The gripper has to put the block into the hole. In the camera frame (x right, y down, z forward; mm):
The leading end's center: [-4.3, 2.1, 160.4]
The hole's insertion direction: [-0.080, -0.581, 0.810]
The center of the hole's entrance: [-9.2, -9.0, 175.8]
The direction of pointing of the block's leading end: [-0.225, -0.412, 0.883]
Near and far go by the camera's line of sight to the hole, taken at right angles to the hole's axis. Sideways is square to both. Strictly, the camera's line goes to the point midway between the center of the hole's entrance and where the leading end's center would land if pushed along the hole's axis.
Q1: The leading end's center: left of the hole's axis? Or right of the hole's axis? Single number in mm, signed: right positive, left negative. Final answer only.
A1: 3.4

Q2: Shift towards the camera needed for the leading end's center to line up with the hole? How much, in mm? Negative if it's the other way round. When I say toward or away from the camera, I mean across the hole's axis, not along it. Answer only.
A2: 0.2

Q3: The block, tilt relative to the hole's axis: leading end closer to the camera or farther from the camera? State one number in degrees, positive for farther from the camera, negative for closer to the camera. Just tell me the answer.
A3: 10

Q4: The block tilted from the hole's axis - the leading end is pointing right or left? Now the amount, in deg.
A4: 9 degrees left
